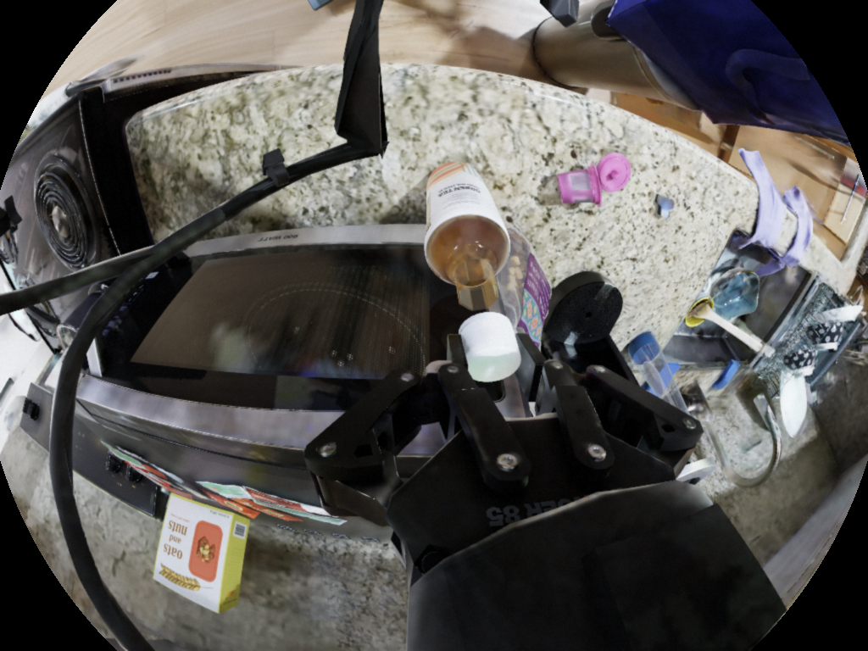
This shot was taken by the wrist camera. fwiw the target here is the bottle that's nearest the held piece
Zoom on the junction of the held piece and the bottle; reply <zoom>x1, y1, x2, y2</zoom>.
<zoom>400, 220, 550, 370</zoom>
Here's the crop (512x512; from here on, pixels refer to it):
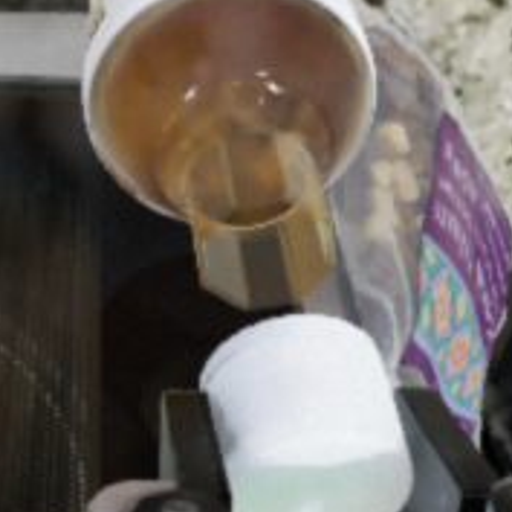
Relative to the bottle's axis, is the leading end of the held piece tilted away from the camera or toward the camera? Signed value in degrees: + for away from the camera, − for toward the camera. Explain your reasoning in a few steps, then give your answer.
If it were straight, the held piece would be seen about 45° from end-on
It's seen about 49° from end-on
Its back end leans 49 - 45 = 4° away from the camera, so its leading end points toward the camera
Answer: -4
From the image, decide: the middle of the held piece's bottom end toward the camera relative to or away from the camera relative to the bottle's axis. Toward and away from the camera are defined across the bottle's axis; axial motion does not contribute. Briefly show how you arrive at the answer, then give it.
Leading end at x=290, y=381, bottle at x=266, y=255
Gap along the axis ≈ 22.8 mm
Pushed straight on, it lands at x=273, y=291
Its miss has a component of 36.8 px away from the camera
Scale that way ≈ 4.41 px/mm
Offset = 36.8 / 4.41 = 8.3 mm
Answer: Away
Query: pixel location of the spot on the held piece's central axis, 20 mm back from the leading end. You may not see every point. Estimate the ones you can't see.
x=305, y=479
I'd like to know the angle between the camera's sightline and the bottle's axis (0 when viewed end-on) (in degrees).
38°
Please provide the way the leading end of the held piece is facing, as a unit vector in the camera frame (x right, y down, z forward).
[-0.01, -0.73, 0.69]
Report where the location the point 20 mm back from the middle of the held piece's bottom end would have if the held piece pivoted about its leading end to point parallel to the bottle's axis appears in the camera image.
x=307, y=474
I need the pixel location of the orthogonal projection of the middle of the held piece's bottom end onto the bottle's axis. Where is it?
x=284, y=344
